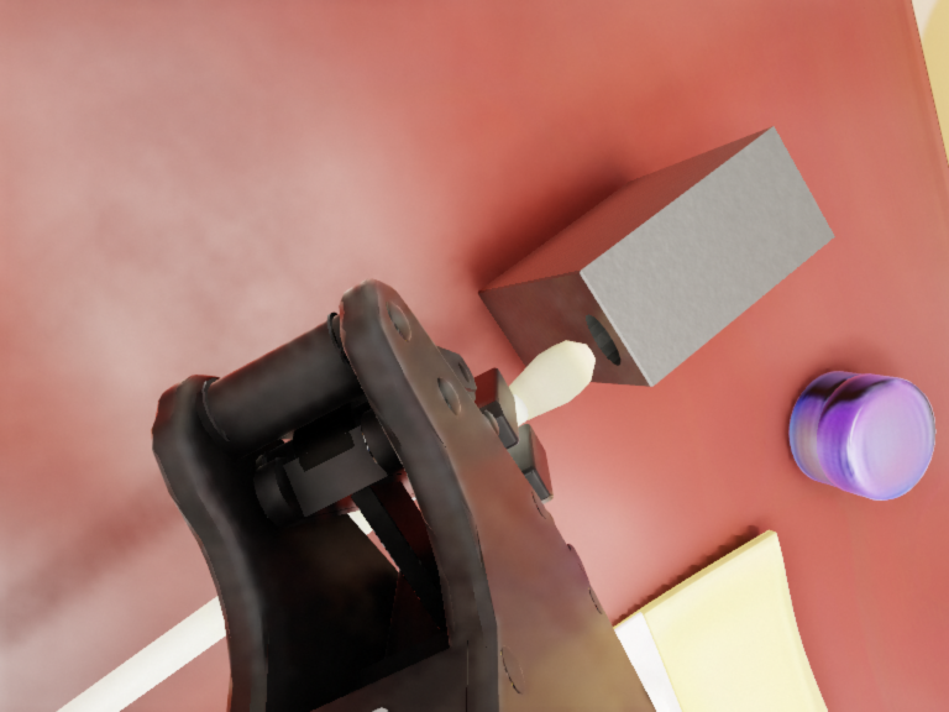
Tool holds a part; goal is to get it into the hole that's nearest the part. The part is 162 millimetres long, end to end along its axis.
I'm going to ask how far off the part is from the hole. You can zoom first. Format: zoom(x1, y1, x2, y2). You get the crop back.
zoom(520, 260, 660, 400)
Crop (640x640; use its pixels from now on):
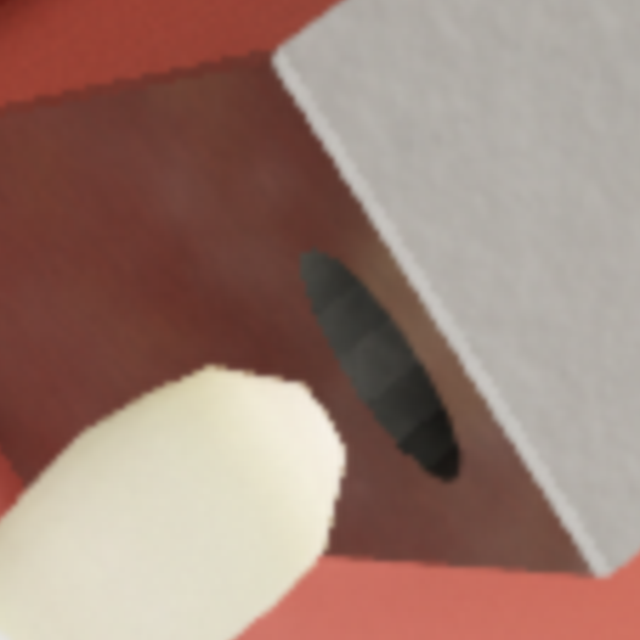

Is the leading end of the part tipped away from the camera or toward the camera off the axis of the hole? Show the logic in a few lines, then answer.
If it were straight, the part would be seen about 69° from end-on
It's seen about 72° from end-on
Its tail end leans 72 - 69 = 3° away from the camera, so its leading end points toward the camera
Answer: toward

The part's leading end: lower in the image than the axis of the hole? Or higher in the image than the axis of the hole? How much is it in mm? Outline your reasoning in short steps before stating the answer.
Leading end at x=319, y=422, hole at x=381, y=366
Gap along the axis ≈ 3.8 mm
Pushed straight in, it lands at x=384, y=371
Its miss has a component of 5.8 px down in the image
Scale that way ≈ 23.48 px/mm
Offset = 5.8 / 23.48 = 0.2 mm
Answer: lower, 0.2 mm

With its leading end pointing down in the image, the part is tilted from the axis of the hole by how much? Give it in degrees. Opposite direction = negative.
3

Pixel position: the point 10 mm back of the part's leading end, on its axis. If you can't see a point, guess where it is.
x=132, y=554

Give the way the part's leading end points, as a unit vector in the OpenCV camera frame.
[0.81, -0.56, 0.20]

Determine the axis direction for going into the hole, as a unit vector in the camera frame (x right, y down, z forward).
[0.77, -0.58, 0.26]

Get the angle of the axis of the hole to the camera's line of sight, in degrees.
67°

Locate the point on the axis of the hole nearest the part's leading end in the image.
x=316, y=417

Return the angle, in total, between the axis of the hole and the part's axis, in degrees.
4°
